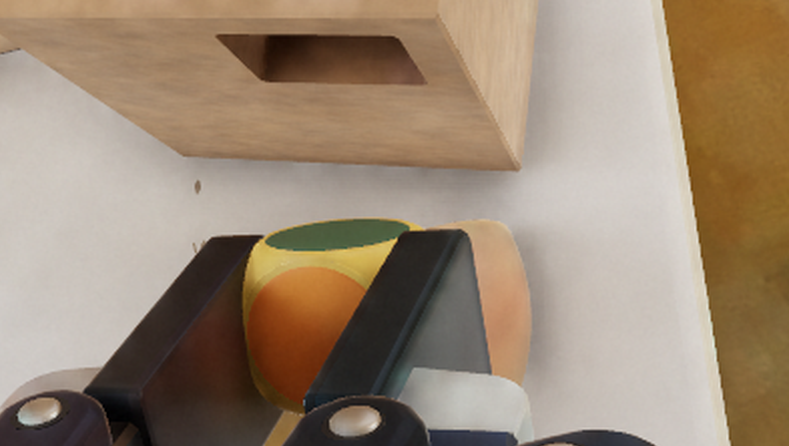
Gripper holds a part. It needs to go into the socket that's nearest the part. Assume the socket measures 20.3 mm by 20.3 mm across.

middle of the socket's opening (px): [324, 60]
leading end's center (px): [337, 234]
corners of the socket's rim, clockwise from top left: [212, 34], [396, 35], [429, 85], [262, 82]
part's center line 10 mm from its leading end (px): [344, 318]
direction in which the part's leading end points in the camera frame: [-0.13, -0.97, -0.22]
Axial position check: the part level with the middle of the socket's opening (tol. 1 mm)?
no
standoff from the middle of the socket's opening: 0.0191 m
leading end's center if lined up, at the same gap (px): [305, 225]
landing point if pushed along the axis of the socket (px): [355, 72]
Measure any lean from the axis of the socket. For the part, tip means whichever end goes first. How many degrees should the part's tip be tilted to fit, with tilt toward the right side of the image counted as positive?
11°
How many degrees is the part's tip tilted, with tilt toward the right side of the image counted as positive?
-11°
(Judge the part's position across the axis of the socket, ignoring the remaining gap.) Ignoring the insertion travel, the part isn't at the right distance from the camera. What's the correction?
Bring it closer to the camera.
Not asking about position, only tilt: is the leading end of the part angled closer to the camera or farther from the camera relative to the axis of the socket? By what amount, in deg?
20 deg closer
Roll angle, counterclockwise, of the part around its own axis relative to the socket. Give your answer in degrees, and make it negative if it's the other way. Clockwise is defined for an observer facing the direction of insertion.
5
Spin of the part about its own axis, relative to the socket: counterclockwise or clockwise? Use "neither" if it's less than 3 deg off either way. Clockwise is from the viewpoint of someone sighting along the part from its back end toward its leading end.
counterclockwise
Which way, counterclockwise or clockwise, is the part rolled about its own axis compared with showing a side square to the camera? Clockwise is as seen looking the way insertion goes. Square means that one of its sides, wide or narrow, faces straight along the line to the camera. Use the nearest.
counterclockwise
